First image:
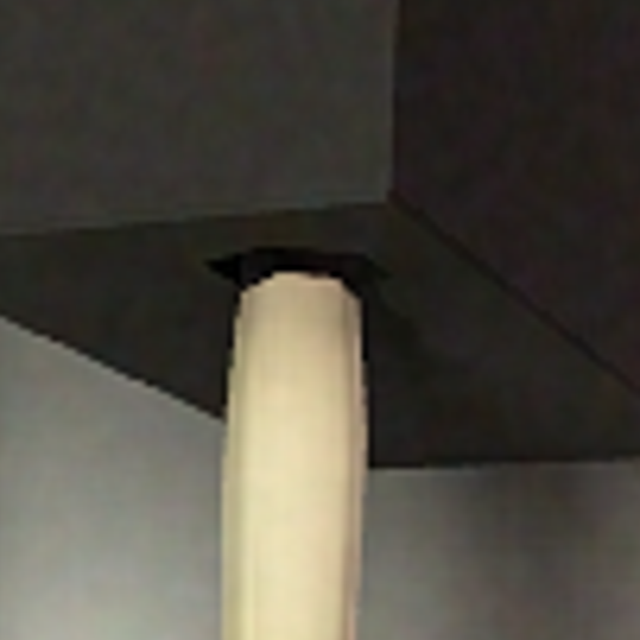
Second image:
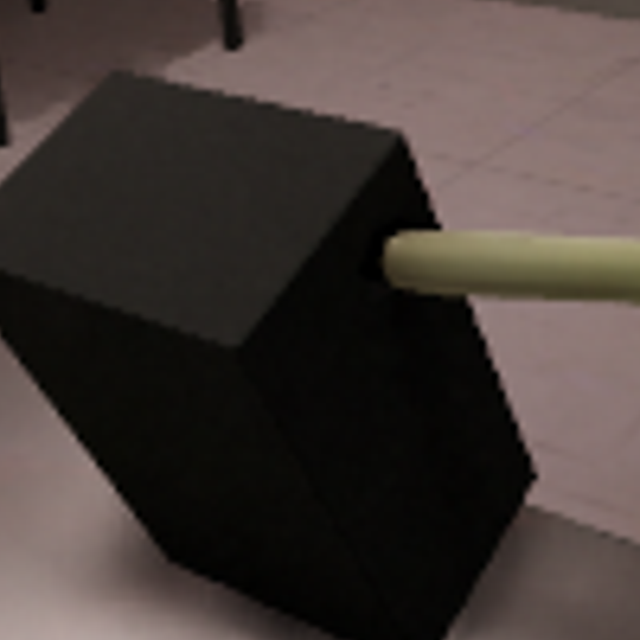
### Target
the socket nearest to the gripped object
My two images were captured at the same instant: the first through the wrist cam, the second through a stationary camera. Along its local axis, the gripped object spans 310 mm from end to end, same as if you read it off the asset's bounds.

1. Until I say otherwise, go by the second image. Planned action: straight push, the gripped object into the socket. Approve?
Not yet. Tilt the gripped object's rear end 9 degrees toward the bottom of the picture and 5 degrees away from the viewer, pivoting on its leading end. Then push it straight in.
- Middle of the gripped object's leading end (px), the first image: (300, 275)
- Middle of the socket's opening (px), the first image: (299, 270)
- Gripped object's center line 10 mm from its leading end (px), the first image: (294, 462)
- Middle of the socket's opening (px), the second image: (387, 259)
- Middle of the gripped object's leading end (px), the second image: (389, 258)
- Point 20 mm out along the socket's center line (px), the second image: (555, 304)
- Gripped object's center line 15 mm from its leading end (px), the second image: (511, 265)
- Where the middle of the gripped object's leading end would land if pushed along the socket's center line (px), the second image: (388, 258)
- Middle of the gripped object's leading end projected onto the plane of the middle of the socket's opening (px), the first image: (300, 270)
